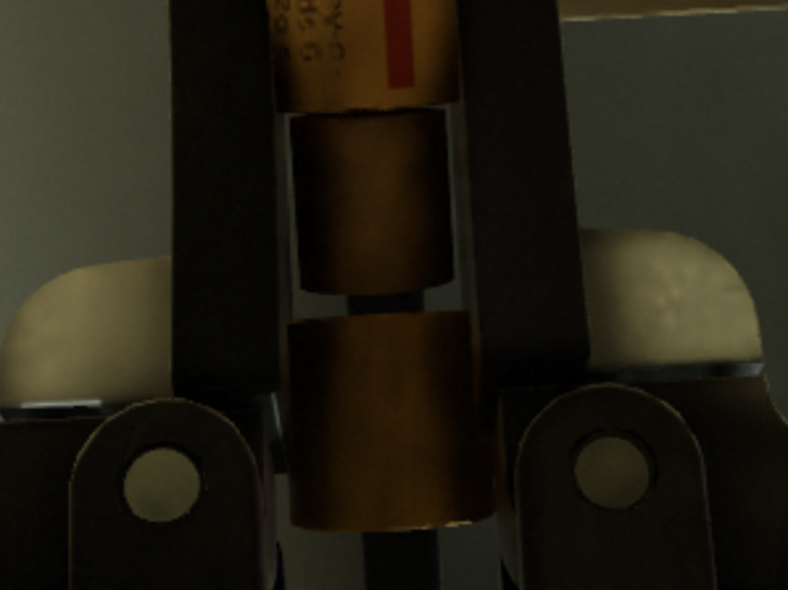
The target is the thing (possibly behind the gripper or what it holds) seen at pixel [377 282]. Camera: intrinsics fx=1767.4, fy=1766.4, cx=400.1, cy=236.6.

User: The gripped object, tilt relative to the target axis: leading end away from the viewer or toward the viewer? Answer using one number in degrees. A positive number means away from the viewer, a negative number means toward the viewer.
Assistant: 11
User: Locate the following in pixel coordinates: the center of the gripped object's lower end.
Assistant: (381, 315)
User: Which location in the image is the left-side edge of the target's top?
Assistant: (299, 287)
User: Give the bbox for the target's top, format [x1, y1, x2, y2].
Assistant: [300, 270, 454, 295]
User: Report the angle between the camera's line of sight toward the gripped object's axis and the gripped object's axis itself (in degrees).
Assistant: 89
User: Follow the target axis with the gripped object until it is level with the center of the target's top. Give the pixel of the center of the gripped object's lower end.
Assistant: (379, 282)
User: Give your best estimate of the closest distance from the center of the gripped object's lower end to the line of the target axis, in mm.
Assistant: 0.3
